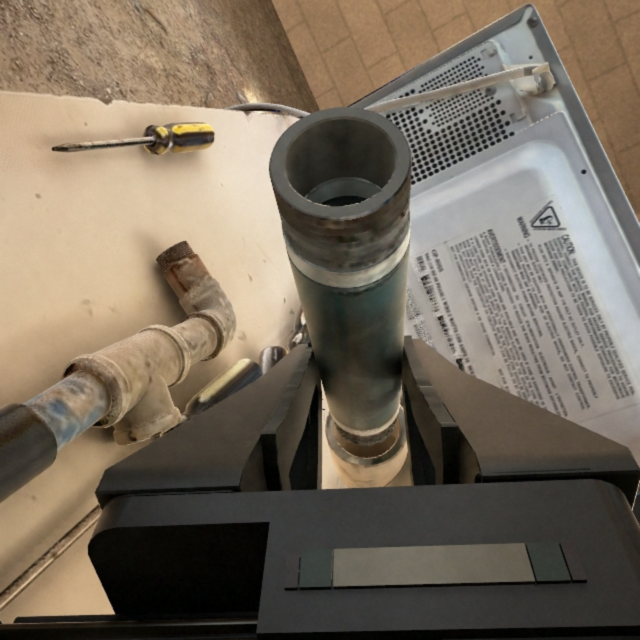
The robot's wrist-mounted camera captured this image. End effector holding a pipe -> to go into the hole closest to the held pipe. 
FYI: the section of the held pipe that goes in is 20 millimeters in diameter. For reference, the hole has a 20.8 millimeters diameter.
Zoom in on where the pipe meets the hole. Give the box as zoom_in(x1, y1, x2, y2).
zoom_in(280, 240, 520, 480)
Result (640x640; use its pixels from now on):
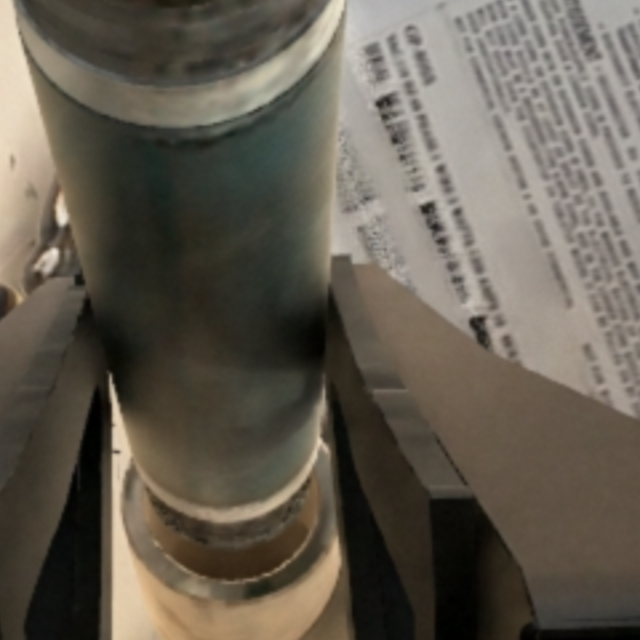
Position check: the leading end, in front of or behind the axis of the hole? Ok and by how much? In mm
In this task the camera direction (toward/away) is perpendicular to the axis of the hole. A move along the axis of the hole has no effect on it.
0.1 mm behind
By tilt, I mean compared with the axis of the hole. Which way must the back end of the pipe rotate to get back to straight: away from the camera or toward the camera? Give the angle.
Away from the camera, 5.5°
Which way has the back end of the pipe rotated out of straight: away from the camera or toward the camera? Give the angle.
Toward the camera, 5.5°
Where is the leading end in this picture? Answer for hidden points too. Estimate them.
(227, 468)
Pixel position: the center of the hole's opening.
(230, 496)
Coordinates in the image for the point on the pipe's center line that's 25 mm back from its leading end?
(220, 397)
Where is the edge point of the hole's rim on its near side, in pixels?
(240, 579)
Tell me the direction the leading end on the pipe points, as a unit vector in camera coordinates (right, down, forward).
[0.10, 0.44, 0.89]
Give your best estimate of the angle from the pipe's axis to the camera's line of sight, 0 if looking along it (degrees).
17.3
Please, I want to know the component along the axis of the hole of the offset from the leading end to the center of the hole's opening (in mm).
8.7
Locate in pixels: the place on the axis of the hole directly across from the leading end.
(227, 469)
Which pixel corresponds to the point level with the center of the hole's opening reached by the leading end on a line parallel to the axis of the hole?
(231, 496)
